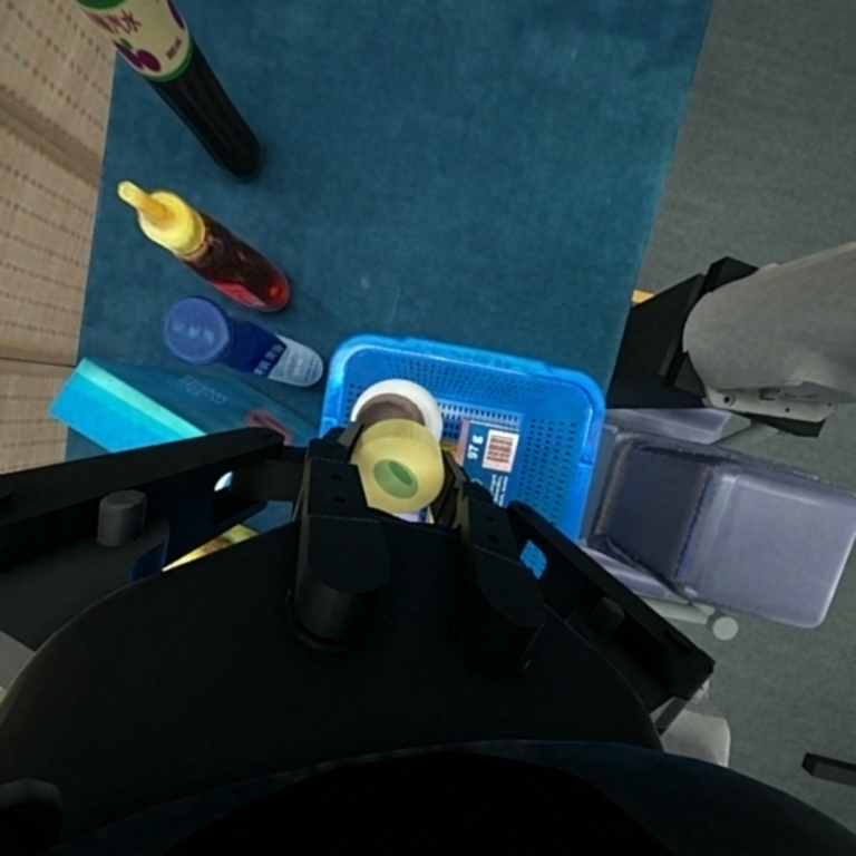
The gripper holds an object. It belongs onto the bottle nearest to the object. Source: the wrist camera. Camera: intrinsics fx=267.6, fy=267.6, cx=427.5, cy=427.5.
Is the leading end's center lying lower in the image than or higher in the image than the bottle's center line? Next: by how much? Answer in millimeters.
10.7 mm lower

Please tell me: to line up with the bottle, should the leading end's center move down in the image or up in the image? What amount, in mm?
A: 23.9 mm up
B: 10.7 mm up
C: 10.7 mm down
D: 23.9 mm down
B

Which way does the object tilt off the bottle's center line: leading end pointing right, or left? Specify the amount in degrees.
2° left

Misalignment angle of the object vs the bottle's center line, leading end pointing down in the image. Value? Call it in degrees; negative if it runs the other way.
-23

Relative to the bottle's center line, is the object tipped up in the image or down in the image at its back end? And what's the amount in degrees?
23° down
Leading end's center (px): (398, 456)
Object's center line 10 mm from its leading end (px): (397, 468)
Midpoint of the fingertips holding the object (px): (395, 457)
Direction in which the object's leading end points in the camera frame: [-0.04, -0.46, 0.89]
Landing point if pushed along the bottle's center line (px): (401, 451)
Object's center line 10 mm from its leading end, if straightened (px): (396, 459)
